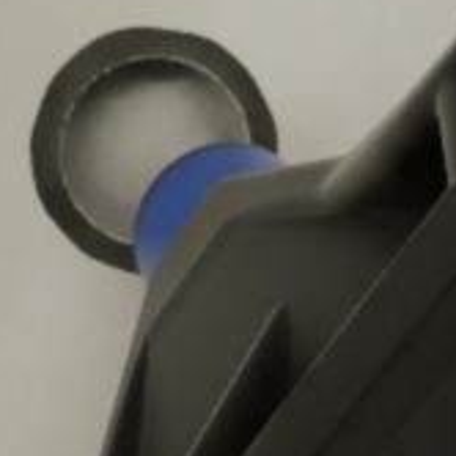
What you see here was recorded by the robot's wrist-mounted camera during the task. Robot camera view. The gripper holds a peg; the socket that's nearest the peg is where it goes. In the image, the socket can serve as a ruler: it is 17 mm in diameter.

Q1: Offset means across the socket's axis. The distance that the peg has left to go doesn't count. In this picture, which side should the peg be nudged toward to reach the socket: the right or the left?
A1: It should be nudged toward the left.
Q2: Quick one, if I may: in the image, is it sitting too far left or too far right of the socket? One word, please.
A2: right
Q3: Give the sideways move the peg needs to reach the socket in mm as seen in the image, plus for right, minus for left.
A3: -6 mm
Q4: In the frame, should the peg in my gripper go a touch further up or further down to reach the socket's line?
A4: up
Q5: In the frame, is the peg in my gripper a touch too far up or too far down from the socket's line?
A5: down
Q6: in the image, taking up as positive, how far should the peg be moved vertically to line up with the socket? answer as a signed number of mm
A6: +7 mm
